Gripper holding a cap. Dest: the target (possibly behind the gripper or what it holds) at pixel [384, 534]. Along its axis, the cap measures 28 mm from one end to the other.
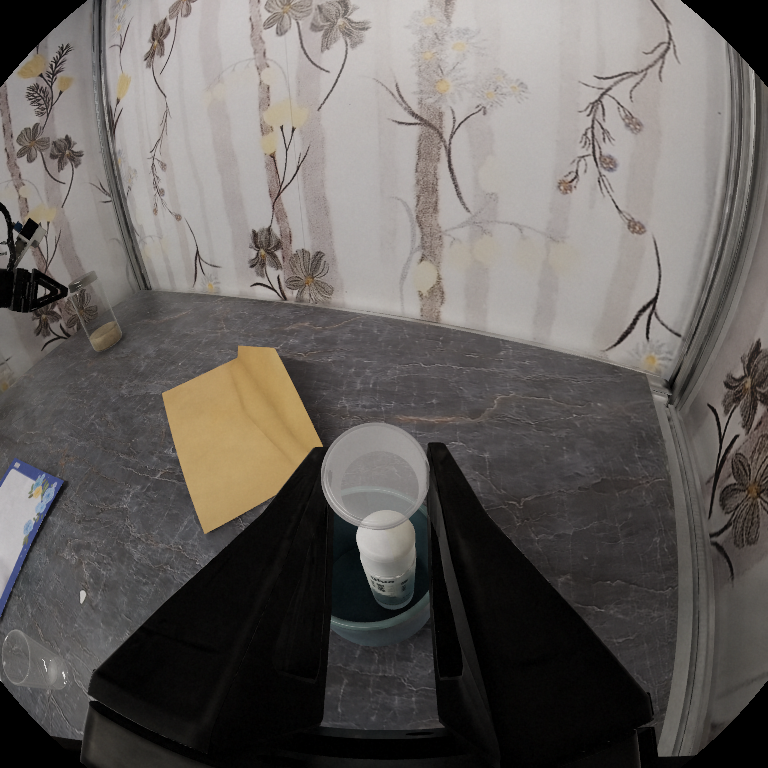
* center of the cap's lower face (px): (379, 488)
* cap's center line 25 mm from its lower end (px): (375, 475)
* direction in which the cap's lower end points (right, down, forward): [0.03, 0.43, 0.90]
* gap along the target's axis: 32 mm
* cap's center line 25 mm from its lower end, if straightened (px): (373, 434)

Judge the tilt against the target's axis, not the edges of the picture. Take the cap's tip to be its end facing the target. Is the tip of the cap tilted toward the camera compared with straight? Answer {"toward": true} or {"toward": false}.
{"toward": false}

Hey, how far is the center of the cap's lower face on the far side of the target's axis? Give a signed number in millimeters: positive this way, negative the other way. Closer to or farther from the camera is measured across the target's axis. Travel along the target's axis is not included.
0

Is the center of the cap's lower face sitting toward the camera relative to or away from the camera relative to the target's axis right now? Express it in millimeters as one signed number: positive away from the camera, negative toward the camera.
0
